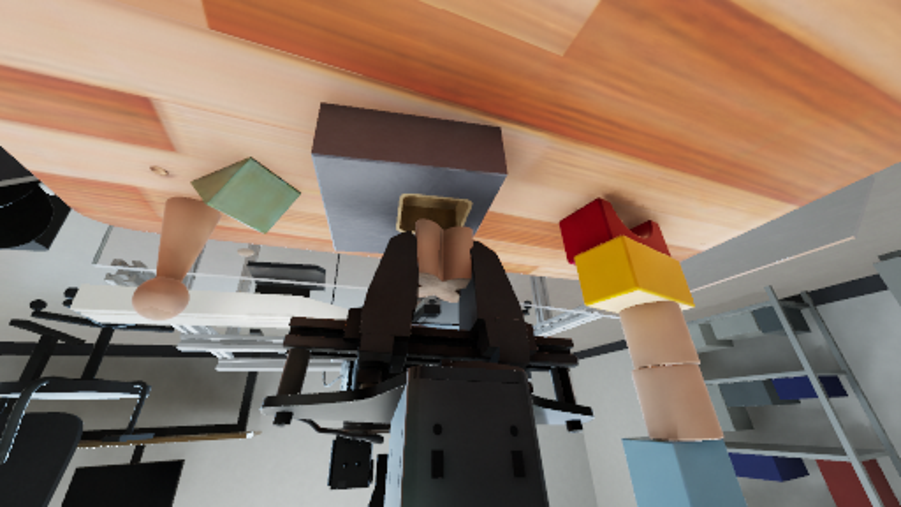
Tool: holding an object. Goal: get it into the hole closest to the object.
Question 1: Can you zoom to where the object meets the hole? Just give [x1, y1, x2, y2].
[350, 150, 530, 330]
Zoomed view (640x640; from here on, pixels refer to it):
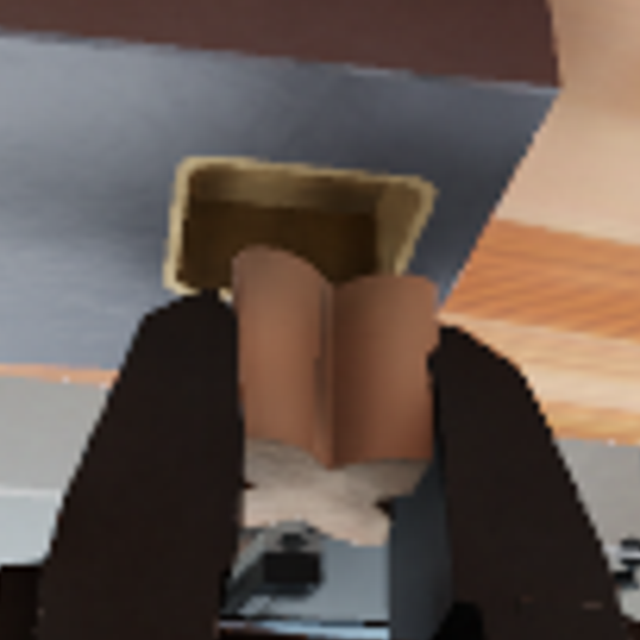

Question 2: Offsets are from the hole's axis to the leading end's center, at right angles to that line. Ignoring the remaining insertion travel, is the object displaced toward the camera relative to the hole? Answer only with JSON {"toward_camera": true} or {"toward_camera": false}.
{"toward_camera": false}

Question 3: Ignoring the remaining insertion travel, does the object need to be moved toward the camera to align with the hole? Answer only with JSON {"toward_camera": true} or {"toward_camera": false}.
{"toward_camera": true}

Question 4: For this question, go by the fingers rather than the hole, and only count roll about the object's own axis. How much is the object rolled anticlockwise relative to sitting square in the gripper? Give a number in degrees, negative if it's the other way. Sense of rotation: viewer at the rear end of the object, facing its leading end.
-3

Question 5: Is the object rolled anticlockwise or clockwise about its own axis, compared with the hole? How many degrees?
5° clockwise

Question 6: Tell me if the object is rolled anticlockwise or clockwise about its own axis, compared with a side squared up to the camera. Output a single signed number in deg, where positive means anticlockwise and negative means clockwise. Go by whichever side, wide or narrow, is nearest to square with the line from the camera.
-14

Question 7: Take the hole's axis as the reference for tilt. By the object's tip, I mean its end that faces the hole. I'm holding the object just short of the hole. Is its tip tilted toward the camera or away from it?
Away from the camera.

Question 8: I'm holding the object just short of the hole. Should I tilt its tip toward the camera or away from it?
Toward the camera.

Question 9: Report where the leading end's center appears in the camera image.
x=318, y=318

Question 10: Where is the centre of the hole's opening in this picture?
x=295, y=241

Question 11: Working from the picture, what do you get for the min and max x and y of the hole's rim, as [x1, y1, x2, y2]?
[173, 162, 433, 304]

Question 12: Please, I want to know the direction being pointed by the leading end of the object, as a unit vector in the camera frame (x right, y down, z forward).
[0.00, -0.86, 0.51]

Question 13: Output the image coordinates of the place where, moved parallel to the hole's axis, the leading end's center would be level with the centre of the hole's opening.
x=317, y=262
